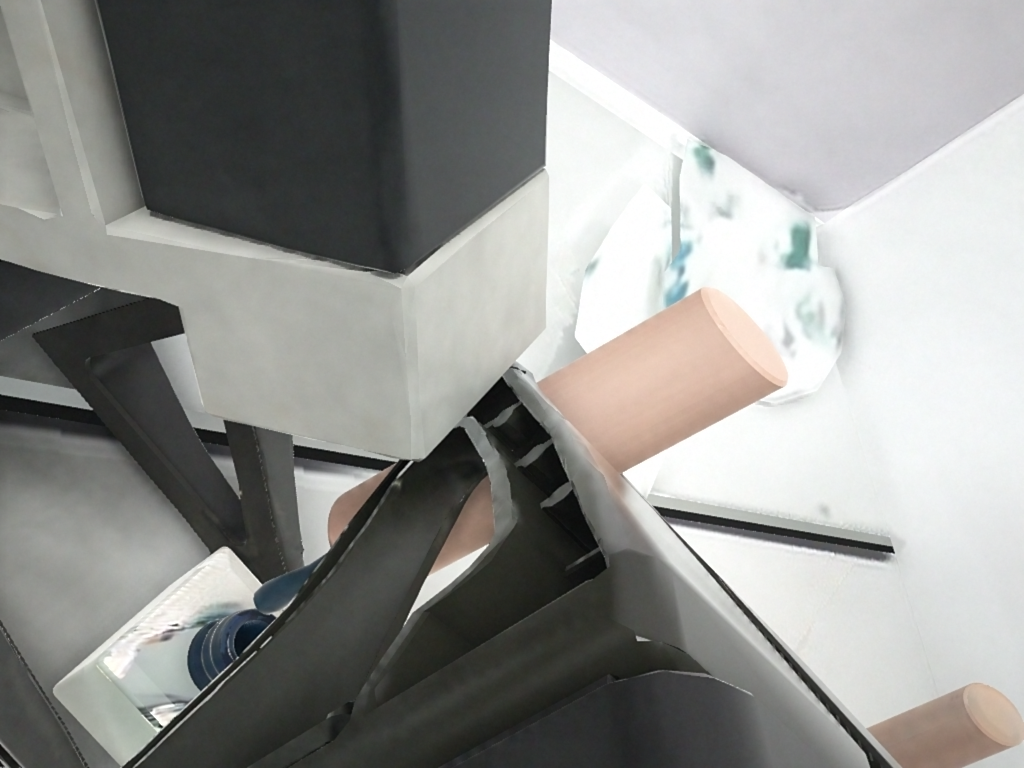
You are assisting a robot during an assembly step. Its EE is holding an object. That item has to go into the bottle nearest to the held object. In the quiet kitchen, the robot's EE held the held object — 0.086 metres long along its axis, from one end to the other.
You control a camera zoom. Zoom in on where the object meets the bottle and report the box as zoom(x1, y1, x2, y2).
zoom(110, 568, 310, 768)
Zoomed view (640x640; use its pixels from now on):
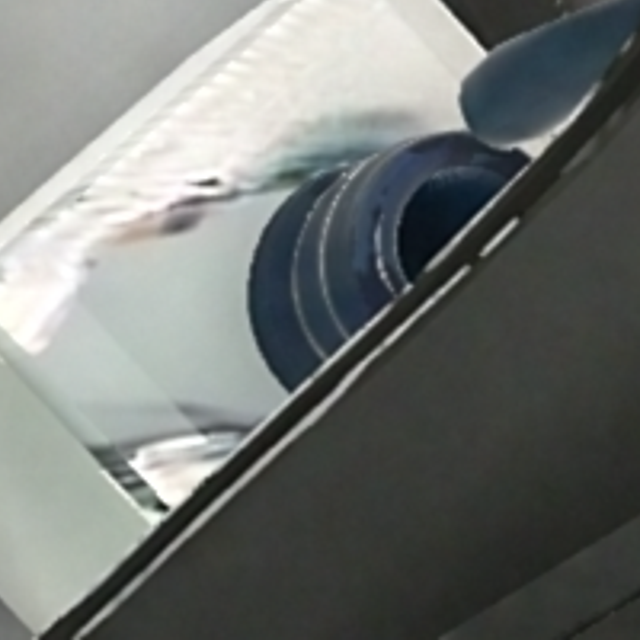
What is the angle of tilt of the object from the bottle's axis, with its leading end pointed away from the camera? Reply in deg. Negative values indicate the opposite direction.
-13
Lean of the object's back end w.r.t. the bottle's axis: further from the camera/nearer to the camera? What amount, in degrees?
further, 13°
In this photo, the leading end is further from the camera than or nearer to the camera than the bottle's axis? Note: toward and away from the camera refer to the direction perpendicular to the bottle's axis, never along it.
nearer
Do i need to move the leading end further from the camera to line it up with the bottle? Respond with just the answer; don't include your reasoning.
yes
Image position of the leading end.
[483, 112]
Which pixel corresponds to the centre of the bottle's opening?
[474, 239]
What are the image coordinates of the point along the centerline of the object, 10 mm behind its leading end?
[616, 38]
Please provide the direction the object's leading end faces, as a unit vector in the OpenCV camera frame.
[-0.74, 0.45, 0.49]
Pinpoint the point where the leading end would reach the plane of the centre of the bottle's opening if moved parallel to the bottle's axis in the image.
[396, 163]
